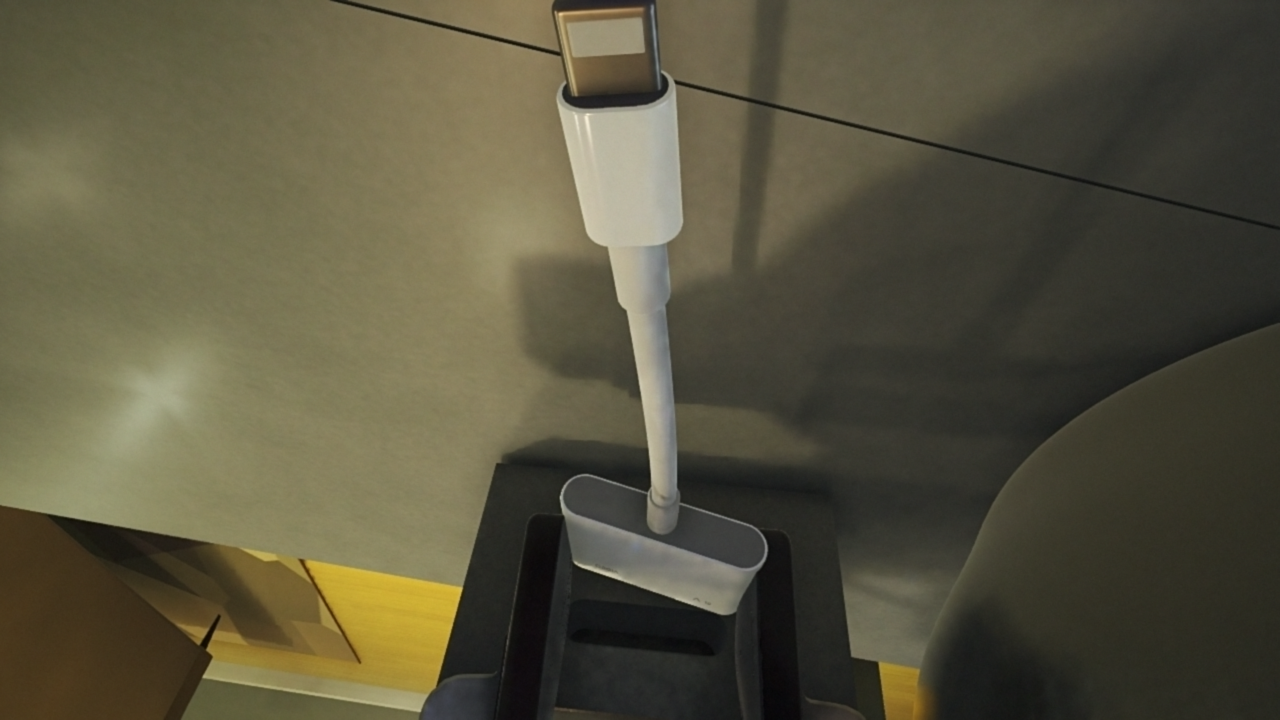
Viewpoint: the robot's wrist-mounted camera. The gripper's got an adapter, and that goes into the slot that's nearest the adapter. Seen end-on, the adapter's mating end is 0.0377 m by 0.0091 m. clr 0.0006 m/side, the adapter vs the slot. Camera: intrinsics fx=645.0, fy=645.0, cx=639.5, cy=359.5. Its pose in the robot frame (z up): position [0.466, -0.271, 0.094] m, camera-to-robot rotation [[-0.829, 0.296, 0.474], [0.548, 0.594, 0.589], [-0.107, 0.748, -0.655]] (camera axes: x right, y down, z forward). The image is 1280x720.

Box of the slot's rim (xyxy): [562, 598, 727, 656]

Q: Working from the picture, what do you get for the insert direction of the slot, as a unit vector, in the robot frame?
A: [0.59, 0.81, 0.00]
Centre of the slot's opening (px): (645, 626)

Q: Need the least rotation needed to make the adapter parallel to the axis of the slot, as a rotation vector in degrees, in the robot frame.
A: [3, -2, 0]

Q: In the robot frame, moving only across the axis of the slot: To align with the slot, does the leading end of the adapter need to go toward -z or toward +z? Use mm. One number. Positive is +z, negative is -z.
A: 3.0

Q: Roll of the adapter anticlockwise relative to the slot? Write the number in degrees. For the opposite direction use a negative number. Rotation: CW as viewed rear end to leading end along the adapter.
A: -13.1

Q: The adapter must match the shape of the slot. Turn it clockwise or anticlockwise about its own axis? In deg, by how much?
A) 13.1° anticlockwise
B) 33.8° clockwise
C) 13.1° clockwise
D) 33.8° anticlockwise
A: A
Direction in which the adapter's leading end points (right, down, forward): [-0.04, 0.61, 0.79]

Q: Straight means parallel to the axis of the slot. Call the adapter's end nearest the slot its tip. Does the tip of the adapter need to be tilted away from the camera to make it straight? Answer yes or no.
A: no

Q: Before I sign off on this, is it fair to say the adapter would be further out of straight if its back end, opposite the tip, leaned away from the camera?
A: No

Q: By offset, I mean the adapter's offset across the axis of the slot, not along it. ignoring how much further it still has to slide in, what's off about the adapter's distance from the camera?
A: it's too far
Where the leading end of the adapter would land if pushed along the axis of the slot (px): (647, 614)

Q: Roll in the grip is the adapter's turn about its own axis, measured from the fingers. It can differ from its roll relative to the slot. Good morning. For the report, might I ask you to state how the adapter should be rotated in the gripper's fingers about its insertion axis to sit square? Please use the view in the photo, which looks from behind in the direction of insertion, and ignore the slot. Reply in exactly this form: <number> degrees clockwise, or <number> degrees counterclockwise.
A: 14.4 degrees counterclockwise

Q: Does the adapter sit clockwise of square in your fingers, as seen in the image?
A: Yes
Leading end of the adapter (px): (654, 570)

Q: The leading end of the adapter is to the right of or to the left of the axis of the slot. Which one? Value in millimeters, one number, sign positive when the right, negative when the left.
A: 0.2
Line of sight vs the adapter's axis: 19.9°
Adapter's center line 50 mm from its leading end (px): (673, 450)
